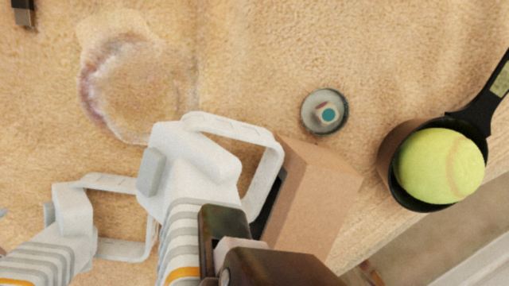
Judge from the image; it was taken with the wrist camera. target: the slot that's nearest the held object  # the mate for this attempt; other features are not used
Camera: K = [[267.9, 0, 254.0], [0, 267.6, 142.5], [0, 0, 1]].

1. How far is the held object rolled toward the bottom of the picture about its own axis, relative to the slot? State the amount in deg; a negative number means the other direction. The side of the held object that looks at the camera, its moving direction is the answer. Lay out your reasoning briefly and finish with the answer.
Across its leading end, its midline runs from (252, 209) to (280, 147)
Matched to the slot, that would run from (253, 212) to (278, 145)
So it's rolled about 7° toward the bottom of the picture
=> 7
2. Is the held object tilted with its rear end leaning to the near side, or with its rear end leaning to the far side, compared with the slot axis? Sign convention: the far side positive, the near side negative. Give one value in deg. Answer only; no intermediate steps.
-4
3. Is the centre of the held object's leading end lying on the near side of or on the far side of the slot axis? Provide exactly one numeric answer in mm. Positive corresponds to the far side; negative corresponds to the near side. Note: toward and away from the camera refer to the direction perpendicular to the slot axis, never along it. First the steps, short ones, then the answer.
Leading end at (265, 179), slot at (259, 215)
Gap along the axis ≈ 4.2 mm
Pushed straight in, it lands at (270, 181)
Its miss has a component of 4.0 px to the near side
Scale that way ≈ 0.48 px/mm
Offset = 4.0 / 0.48 = 8.3 mm
=> -8.3
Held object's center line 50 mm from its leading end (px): (205, 168)
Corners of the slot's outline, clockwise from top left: (270, 165), (282, 181), (248, 268), (241, 243)
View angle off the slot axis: 68°
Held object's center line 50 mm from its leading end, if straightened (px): (204, 166)
